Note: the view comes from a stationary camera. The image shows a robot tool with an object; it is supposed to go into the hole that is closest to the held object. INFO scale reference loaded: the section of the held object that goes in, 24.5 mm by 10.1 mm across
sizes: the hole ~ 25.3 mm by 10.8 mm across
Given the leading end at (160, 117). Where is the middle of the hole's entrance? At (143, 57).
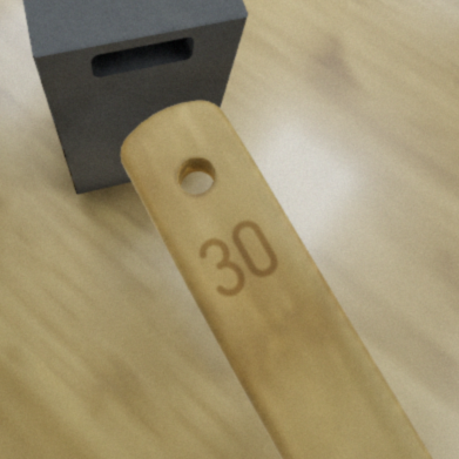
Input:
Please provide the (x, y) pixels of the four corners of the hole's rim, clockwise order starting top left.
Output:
(90, 56), (195, 35), (191, 58), (93, 78)

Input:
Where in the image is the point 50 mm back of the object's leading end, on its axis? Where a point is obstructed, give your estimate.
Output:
(280, 331)

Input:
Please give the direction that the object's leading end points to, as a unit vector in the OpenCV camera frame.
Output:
[-0.46, -0.79, 0.40]

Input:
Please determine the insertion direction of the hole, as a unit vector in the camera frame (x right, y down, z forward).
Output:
[-0.25, -0.87, 0.43]

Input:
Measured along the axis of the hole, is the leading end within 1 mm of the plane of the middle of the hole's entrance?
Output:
No

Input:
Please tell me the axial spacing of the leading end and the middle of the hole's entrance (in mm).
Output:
18.0 mm

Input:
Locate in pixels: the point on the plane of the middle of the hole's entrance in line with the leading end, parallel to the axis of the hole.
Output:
(141, 49)

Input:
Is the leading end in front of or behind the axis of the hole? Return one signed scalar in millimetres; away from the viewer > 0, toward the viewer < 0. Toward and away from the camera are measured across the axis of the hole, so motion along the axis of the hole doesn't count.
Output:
-4.0

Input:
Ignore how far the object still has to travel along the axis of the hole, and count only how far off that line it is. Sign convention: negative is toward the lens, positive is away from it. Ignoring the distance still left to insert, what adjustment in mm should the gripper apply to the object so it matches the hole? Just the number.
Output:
4.0

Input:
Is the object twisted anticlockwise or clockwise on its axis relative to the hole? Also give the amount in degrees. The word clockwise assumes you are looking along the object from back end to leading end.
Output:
Anticlockwise, 8°

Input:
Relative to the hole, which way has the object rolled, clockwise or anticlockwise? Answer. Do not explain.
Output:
Anticlockwise
